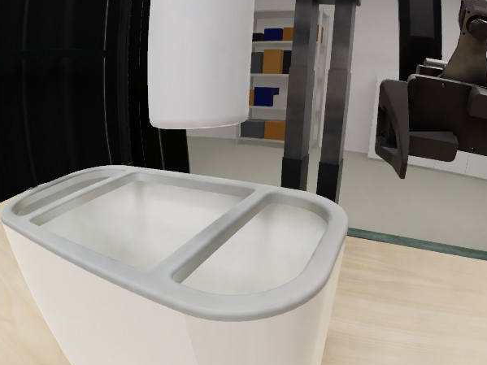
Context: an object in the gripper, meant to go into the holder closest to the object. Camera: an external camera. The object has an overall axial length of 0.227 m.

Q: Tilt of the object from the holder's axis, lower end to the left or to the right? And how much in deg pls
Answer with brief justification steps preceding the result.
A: Lower end at (198, 122)
20 mm back along its center line: (200, 42)
If it were straight, that would be at (200, 42)
The difference has a component of 0.8 px to the left
At about 4.12 px/mm, that's 0.8 / 4.12 = 0.2 mm
Its back end leans asin(0.2 / 20) = 1° that way, so its lower end points to the right
Final answer: 1 deg right
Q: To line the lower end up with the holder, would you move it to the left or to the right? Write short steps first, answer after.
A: Lower end at (198, 122), holder at (273, 230)
Gap along the axis ≈ 31.6 mm
Pushed straight in, it lands at (204, 237)
Its miss has a component of 69.4 px to the left
Scale that way ≈ 3.46 px/mm
Offset = 69.4 / 3.46 = 20.1 mm
Final answer: right
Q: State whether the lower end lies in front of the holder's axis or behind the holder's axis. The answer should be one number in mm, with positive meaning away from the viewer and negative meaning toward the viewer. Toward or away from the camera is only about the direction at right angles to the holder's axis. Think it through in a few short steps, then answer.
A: Lower end at (198, 122), holder at (273, 230)
Gap along the axis ≈ 31.6 mm
Pushed straight in, it lands at (204, 237)
Its miss has a component of 5.1 px toward the viewer
Scale that way ≈ 1.61 px/mm
Offset = 5.1 / 1.61 = 3.2 mm
Final answer: -3.2
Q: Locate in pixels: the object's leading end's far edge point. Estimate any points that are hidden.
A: (204, 117)
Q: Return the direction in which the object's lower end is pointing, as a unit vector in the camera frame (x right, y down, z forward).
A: [-0.06, 0.90, 0.44]
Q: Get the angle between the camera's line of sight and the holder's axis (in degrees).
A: 63
